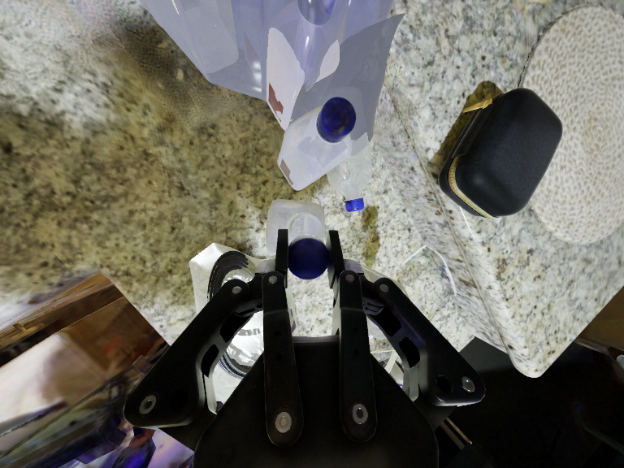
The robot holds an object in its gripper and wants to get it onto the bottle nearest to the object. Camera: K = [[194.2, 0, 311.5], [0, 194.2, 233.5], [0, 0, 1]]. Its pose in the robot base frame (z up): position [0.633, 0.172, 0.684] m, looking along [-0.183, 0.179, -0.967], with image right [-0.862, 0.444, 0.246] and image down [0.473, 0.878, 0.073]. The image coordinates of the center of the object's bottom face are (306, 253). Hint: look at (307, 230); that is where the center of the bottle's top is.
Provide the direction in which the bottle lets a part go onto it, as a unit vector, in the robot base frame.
[0.00, 0.00, -1.00]

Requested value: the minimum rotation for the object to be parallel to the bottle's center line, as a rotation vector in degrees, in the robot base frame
[0, -11, 0]

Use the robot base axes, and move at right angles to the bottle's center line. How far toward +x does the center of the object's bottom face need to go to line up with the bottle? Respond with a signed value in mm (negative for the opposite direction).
-10.3

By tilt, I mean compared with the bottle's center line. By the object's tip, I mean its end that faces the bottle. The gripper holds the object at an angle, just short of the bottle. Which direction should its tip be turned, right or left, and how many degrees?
Left, 9.7 degrees

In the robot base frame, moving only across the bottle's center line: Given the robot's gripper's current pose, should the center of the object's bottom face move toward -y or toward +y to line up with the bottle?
-y

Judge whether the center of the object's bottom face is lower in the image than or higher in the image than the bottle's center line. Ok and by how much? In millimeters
17.7 mm lower

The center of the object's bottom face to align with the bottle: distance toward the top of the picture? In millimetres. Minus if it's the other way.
17.7

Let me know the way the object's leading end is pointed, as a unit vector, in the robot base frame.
[-0.19, -0.01, -0.98]

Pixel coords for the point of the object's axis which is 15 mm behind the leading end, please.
(307, 259)

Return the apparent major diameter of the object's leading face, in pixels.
40

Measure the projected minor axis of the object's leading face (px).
38

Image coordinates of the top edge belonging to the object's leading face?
(306, 234)

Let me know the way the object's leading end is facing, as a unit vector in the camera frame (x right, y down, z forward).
[-0.08, -0.17, 0.98]

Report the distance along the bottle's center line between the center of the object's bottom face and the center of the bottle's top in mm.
Can't tell exactly when looking along the axis: probably 6 to 23 mm. A side view would help.

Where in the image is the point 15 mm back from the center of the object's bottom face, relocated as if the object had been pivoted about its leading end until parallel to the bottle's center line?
(311, 257)

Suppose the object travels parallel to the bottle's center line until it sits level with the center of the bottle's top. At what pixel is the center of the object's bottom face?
(304, 251)

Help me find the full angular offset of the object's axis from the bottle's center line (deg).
11.2

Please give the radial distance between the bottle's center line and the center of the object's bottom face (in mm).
17.9
